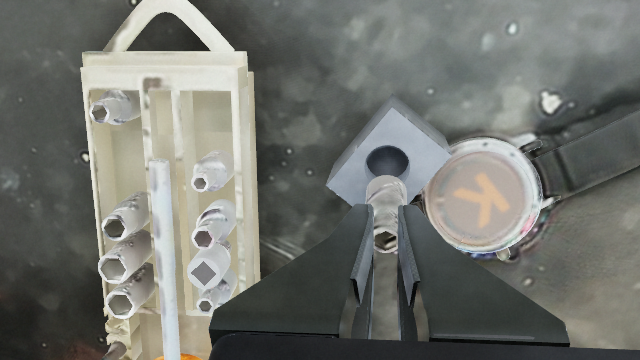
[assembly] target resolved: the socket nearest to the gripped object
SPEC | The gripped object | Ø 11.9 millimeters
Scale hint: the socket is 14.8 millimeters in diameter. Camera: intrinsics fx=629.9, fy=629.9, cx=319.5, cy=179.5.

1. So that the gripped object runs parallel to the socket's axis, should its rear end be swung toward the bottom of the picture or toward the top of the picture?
Up
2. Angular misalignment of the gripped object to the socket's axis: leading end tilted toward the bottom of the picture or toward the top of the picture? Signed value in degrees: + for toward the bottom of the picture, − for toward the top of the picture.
-16
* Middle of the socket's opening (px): (387, 167)
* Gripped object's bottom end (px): (386, 191)
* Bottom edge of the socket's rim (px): (386, 189)
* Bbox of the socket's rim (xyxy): [364, 145, 410, 189]
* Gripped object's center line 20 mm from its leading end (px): (385, 230)
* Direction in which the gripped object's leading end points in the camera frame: [0.10, -0.51, 0.85]
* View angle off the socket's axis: 14°
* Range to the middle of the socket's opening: 20.6 cm
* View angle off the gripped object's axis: 32°
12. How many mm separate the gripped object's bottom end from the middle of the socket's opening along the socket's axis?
Unclear when looking along the axis: roughly 3 to 24 mm. A look from the side would help.
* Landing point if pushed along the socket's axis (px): (386, 176)
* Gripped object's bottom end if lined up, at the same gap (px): (386, 181)
